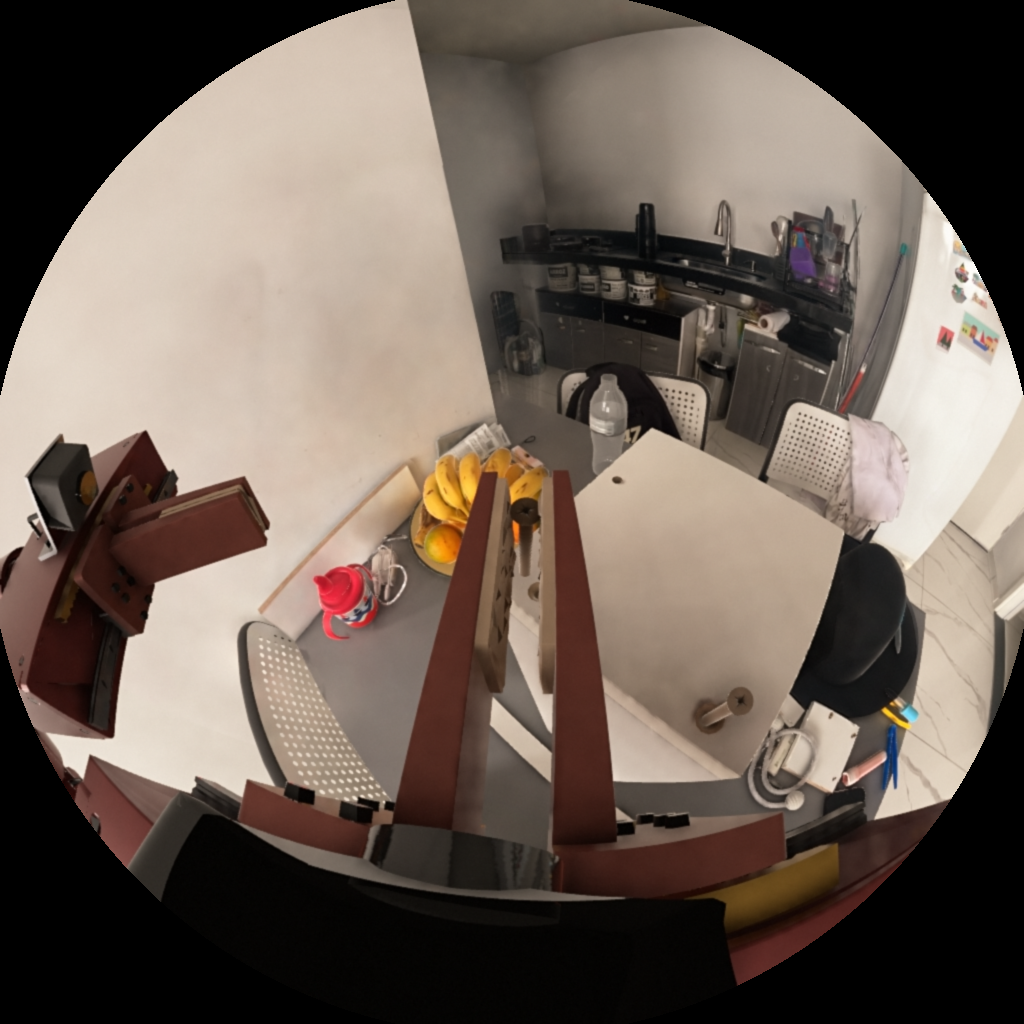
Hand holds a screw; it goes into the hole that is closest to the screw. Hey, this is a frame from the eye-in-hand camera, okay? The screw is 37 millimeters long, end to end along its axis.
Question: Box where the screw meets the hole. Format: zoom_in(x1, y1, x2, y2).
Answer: zoom_in(470, 500, 610, 640)
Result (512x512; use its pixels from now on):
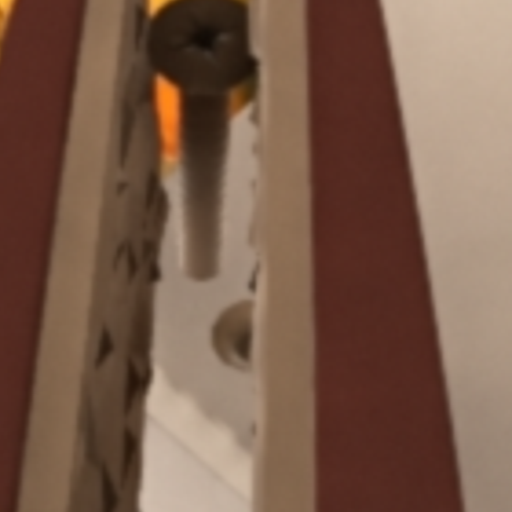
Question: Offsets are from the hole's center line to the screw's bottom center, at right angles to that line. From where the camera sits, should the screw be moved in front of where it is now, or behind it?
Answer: behind
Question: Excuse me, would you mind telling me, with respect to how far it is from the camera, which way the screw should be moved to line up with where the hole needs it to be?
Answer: Farther from the camera
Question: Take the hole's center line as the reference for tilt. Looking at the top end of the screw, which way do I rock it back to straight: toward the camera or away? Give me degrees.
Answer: Away from the camera, 9°
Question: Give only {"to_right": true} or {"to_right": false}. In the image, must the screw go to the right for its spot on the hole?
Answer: {"to_right": true}
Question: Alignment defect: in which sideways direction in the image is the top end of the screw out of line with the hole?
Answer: Right
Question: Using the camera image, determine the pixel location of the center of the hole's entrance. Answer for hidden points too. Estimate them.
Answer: (252, 334)
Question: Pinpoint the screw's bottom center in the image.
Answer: (200, 284)
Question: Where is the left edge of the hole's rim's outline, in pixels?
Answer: (217, 341)
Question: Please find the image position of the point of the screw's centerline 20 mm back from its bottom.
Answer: (203, 171)
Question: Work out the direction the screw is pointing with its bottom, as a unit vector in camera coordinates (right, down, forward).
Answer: [0.02, 0.56, 0.83]
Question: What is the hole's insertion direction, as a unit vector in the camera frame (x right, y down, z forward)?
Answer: [0.15, 0.67, 0.73]
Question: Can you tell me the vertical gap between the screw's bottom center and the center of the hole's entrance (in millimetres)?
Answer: 13.2
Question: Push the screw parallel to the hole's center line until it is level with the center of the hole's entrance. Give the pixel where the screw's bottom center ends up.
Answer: (217, 359)
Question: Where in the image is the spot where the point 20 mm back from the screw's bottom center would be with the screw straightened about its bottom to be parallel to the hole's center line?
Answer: (168, 137)
